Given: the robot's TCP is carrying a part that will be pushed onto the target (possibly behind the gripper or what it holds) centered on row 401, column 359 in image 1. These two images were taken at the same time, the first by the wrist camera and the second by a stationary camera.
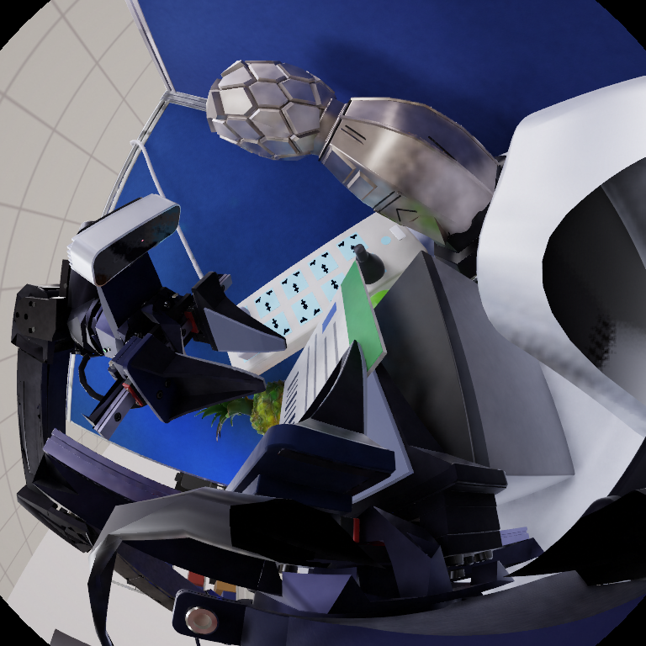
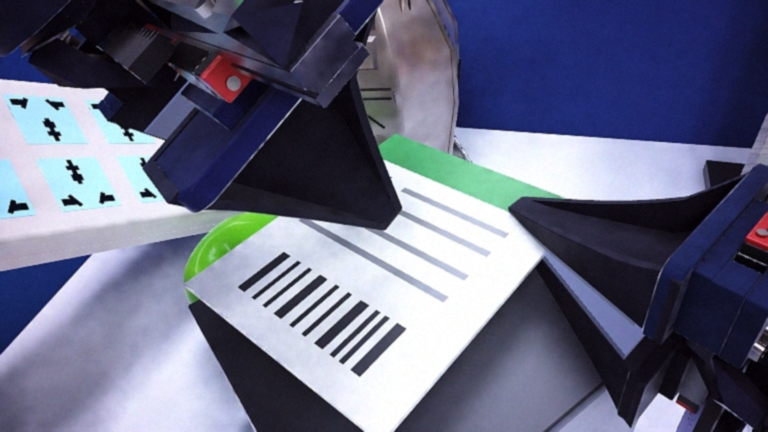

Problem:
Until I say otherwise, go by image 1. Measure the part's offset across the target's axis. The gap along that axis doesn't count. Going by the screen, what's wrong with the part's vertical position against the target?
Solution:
It's high
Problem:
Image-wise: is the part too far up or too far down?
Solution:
Too far up
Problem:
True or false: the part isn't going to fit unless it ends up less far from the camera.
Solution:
True
